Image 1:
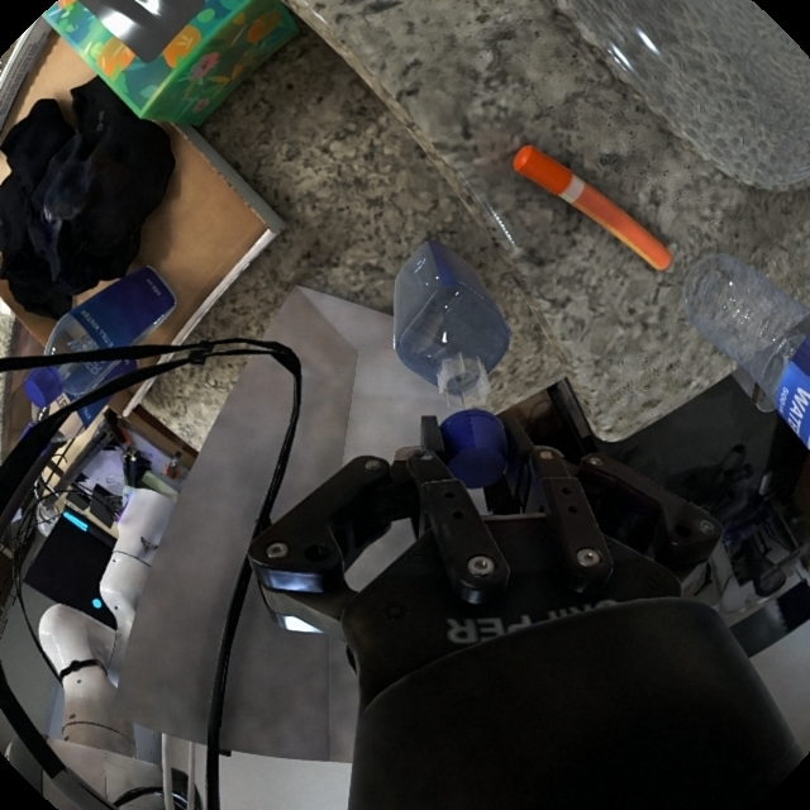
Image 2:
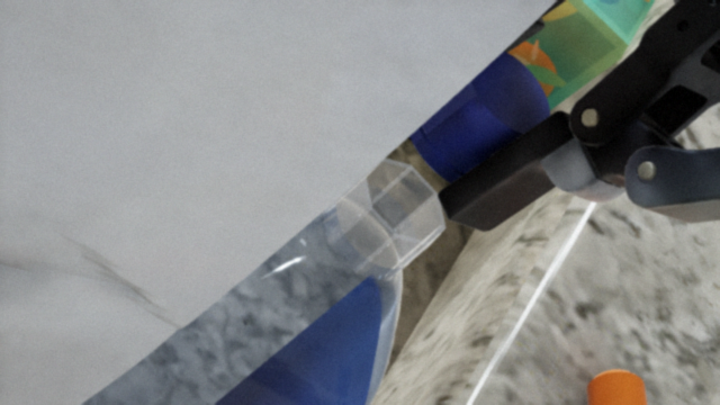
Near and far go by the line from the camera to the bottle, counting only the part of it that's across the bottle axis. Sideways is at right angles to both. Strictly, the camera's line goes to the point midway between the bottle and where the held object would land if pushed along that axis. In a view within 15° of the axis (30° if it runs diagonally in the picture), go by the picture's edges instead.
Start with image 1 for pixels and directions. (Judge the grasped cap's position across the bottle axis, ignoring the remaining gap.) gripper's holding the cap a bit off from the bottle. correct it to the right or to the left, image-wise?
to the right

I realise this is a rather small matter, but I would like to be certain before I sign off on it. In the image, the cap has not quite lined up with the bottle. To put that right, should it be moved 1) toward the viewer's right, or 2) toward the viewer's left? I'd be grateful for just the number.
1

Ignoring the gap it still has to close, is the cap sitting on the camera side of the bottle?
No

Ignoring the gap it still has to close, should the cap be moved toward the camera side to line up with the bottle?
Yes

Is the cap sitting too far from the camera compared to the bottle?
Yes

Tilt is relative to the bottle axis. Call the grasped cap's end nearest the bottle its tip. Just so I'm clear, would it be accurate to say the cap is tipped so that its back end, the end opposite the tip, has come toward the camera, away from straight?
Yes

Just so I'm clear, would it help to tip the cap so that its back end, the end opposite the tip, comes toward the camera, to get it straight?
No
